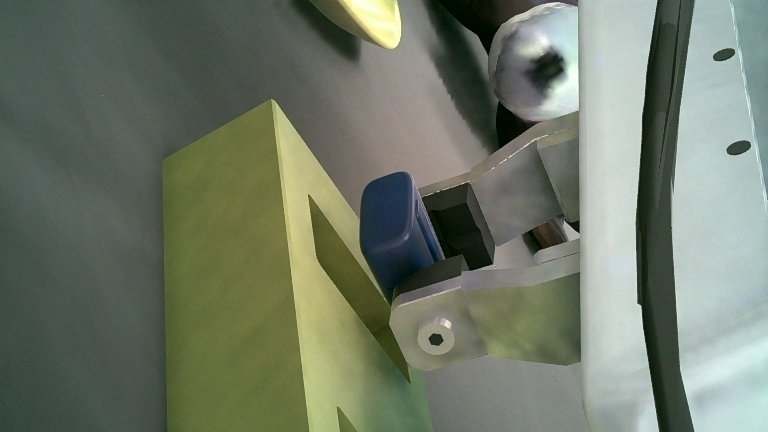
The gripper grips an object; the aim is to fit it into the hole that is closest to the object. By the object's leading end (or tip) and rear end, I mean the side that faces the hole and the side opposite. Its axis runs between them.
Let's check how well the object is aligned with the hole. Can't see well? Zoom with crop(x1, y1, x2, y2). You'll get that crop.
crop(160, 82, 510, 432)
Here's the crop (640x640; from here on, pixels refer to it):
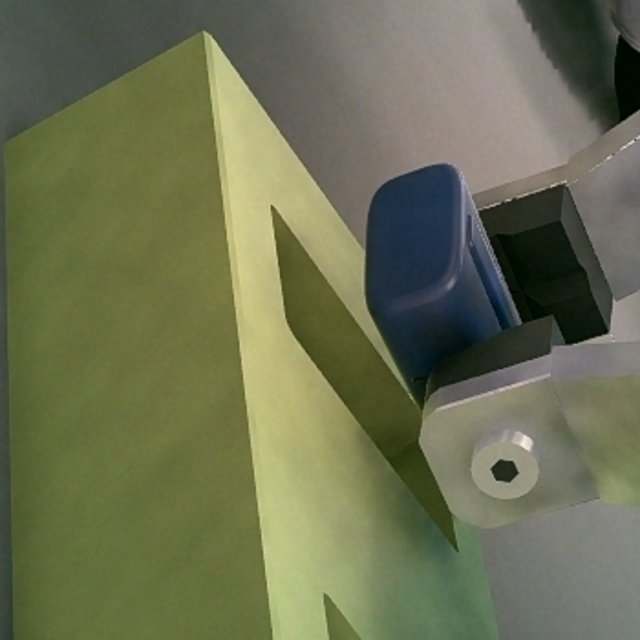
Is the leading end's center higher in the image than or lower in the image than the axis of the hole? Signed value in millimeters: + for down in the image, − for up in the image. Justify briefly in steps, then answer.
Leading end at (413, 356), hole at (364, 380)
Gap along the axis ≈ 6.9 mm
Pushed straight in, it lands at (365, 382)
Its miss has a component of 1.9 px down in the image
Scale that way ≈ 8.03 px/mm
Offset = 1.9 / 8.03 = 0.2 mm
=> 0.2
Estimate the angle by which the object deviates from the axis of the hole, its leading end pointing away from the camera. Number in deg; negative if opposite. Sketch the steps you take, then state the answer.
If it were straight, the object would be seen about 78° from end-on
It's seen about 76° from end-on
Its rear end leans 78 - 76 = 2° toward the camera, so its leading end points away from the camera
=> 2
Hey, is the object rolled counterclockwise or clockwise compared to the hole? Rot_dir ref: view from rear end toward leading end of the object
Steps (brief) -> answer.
Across its leading end, its midline runs from (360, 249) to (464, 458)
Matched to the hole, that would run from (361, 239) to (464, 468)
So it's rolled about 6° counterclockwise
=> Counterclockwise
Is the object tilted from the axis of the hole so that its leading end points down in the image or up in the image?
Up
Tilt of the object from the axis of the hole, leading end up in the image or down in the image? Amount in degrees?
Up, 13 degrees
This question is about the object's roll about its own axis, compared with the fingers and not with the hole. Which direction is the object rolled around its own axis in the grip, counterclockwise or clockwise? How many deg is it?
Counterclockwise, 13 degrees
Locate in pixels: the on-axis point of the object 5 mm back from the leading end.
(451, 346)
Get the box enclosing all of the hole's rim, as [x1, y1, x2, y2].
[269, 200, 460, 562]
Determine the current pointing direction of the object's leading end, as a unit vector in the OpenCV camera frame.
[-0.94, 0.25, 0.24]
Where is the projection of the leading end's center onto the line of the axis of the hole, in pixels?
(412, 354)
